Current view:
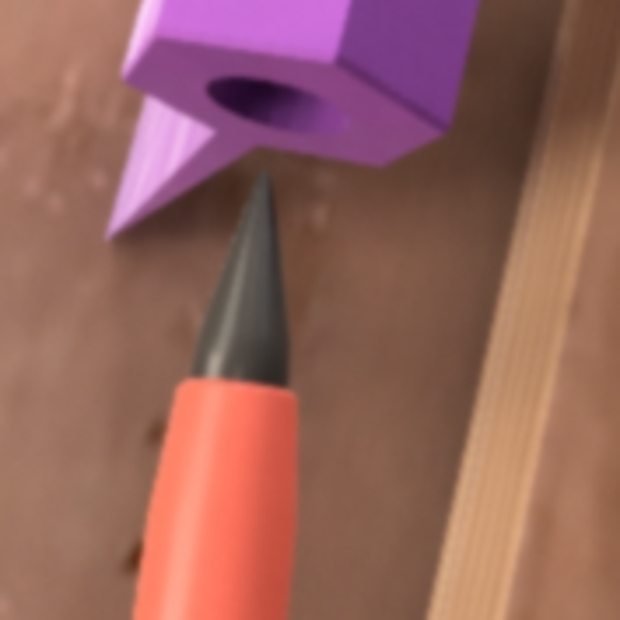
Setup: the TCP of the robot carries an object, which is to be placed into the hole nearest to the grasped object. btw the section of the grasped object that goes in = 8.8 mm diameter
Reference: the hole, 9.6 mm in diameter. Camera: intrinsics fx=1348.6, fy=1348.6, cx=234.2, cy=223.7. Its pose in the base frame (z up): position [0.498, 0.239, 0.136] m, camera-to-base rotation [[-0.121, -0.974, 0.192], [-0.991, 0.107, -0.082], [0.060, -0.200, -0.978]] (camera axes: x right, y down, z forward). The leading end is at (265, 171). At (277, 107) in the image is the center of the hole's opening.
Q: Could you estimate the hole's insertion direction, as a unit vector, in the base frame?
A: [0.93, -0.36, 0.00]

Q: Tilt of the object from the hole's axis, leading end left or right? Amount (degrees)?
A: left, 7.4°

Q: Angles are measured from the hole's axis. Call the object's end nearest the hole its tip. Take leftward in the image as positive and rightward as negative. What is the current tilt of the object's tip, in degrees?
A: 7.4°

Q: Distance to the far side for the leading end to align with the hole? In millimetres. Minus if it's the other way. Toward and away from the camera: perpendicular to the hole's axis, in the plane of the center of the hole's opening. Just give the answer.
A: +2.5

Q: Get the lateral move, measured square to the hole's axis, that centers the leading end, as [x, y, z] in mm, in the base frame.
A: [0.1, 0.2, -2.5]

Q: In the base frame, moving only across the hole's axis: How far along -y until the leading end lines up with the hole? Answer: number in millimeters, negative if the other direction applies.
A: -0.2

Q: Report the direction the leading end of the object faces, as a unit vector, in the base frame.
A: [0.97, -0.24, -0.01]

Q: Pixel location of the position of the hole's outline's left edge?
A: (204, 88)

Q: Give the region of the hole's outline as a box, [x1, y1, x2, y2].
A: [205, 77, 350, 134]

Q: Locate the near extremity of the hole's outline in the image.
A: (283, 84)

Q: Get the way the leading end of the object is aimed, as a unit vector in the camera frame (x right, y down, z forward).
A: [0.12, -0.97, 0.22]

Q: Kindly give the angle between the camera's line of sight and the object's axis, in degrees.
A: 75.0°

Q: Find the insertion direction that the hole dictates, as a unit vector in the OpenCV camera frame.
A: [0.25, -0.95, 0.21]

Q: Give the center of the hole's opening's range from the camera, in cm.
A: 8.8 cm

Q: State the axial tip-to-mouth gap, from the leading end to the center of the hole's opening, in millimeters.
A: 5.0 mm

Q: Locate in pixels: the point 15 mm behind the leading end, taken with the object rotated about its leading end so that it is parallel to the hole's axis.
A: (204, 405)

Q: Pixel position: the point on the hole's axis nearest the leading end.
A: (258, 179)

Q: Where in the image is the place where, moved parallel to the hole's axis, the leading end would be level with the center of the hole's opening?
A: (284, 96)
